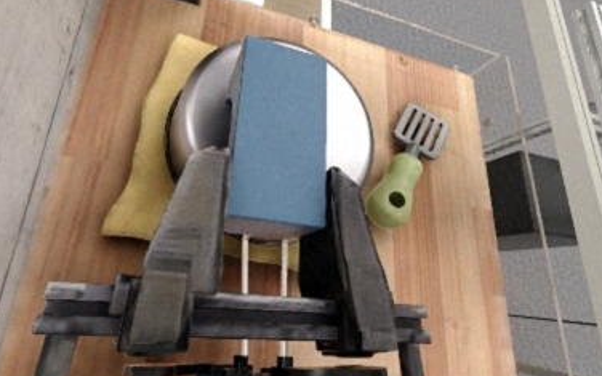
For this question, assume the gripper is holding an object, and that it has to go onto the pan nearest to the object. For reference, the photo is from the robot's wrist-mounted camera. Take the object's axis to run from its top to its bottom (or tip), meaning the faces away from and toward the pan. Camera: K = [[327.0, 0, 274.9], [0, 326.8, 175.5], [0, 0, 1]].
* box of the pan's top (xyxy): [184, 36, 373, 221]
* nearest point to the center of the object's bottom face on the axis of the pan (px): [289, 120]
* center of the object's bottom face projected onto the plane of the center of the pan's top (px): [256, 159]
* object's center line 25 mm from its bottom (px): [279, 131]

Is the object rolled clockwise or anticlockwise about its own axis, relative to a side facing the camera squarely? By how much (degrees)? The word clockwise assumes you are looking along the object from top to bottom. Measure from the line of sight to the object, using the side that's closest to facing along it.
anticlockwise, 31 degrees

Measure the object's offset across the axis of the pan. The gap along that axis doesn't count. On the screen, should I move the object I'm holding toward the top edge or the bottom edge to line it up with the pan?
top

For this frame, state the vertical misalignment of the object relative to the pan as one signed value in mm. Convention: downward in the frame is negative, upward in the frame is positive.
-18.6 mm

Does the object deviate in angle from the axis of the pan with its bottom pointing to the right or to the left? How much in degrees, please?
left, 1 degree
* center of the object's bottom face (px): [257, 157]
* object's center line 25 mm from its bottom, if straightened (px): [278, 132]
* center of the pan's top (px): [288, 121]
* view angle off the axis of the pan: 34 degrees

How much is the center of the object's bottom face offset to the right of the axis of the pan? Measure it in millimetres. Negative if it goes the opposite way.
-13.8

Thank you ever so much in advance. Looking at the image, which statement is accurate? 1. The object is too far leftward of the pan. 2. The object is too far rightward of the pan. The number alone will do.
1
